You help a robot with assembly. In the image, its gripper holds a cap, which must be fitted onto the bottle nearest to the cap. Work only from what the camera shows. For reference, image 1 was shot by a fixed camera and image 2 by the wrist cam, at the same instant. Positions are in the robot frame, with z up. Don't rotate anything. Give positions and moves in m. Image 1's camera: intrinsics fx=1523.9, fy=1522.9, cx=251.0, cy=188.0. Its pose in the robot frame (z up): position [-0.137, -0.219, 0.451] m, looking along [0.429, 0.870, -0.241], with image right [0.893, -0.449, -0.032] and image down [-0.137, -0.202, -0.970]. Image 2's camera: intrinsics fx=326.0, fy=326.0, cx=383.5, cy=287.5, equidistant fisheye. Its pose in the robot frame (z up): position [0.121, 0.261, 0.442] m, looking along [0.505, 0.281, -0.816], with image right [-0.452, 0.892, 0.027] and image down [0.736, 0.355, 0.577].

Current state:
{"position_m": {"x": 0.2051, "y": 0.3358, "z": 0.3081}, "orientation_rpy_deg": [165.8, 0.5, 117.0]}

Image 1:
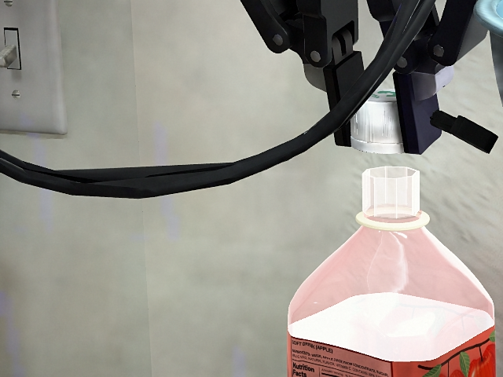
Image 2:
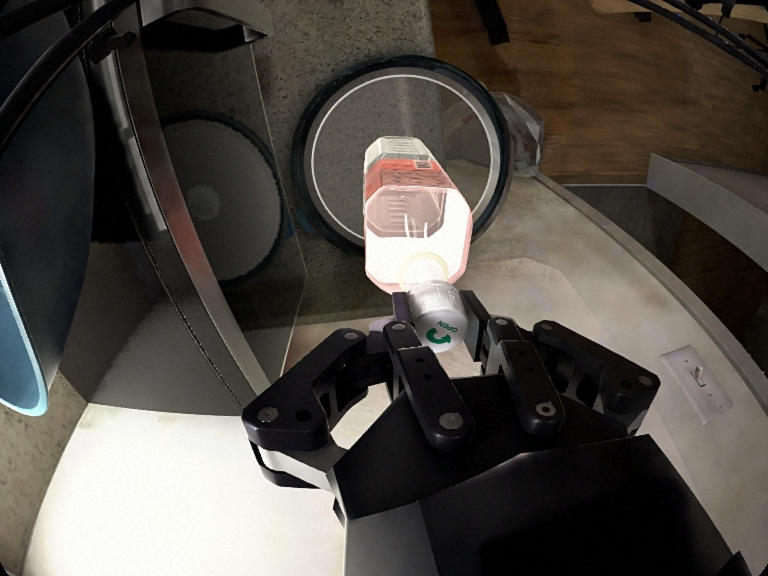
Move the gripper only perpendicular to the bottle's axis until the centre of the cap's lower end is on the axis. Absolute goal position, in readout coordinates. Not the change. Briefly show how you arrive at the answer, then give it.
Now at {"x": 0.2051, "y": 0.3358, "z": 0.3081}
Move by {"x": 0.0030, "y": 0.0026, "z": 0.0000}
x: 0.2051 + 0.0030 = 0.2081
y: 0.3358 + 0.0026 = 0.3384
z: 0.3081 + 0.0000 = 0.3081
Answer: {"x": 0.2081, "y": 0.3384, "z": 0.3081}
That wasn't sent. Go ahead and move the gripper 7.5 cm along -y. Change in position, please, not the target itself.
{"x": 0.0000, "y": -0.0750, "z": 0.0000}
